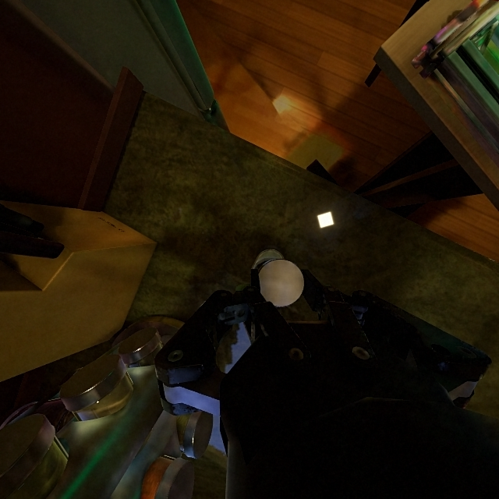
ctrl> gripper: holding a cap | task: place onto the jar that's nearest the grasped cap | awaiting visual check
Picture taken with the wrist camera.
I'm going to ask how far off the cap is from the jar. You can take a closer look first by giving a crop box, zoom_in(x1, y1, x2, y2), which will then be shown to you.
zoom_in(230, 230, 340, 340)
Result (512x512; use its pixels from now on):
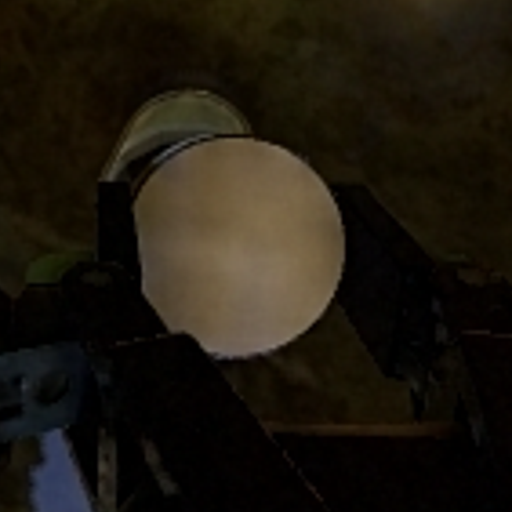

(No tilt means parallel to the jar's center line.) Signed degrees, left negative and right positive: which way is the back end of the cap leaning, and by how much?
+7.8°

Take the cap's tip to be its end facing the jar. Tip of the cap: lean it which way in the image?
Right

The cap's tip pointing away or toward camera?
away

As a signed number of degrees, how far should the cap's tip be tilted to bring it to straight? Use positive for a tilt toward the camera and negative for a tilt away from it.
+11.4°

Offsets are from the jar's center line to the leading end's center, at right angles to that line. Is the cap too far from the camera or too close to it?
Too far from the camera, by 1.7 mm.

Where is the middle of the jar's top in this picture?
(182, 223)

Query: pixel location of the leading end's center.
(224, 239)

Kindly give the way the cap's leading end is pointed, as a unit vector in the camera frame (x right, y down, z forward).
[0.00, 0.09, 1.00]

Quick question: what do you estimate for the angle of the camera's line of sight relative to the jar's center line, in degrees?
16.0

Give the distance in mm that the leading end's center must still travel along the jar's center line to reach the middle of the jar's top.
Hard to tell at this size: roughly 0 to 16 mm. A closer look would settle it.

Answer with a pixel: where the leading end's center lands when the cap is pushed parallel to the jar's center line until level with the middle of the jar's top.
(222, 229)

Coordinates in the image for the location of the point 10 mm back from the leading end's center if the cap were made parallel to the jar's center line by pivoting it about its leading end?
(226, 254)
